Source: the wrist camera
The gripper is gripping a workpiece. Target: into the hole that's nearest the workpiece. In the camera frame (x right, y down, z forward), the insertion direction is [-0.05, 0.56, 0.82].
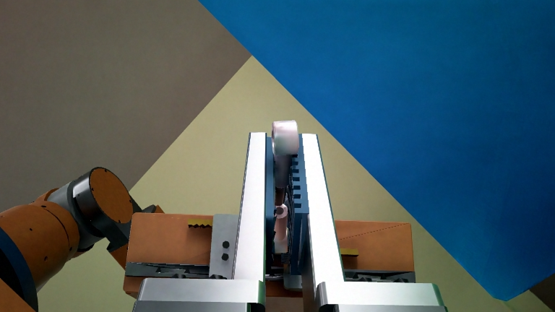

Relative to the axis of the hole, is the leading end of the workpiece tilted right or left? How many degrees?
1° right

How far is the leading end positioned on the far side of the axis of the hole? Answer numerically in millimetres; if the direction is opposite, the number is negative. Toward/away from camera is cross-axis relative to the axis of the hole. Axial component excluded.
1.7

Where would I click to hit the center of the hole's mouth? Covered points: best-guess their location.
(279, 210)

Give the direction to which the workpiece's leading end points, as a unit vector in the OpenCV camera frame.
[-0.05, 0.59, 0.81]

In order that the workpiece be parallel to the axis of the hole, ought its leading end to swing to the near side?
No

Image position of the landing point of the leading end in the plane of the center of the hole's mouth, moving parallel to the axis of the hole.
(278, 206)

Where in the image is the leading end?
(278, 202)

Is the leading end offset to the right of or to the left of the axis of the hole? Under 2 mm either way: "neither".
neither

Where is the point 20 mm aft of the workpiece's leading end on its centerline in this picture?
(281, 171)
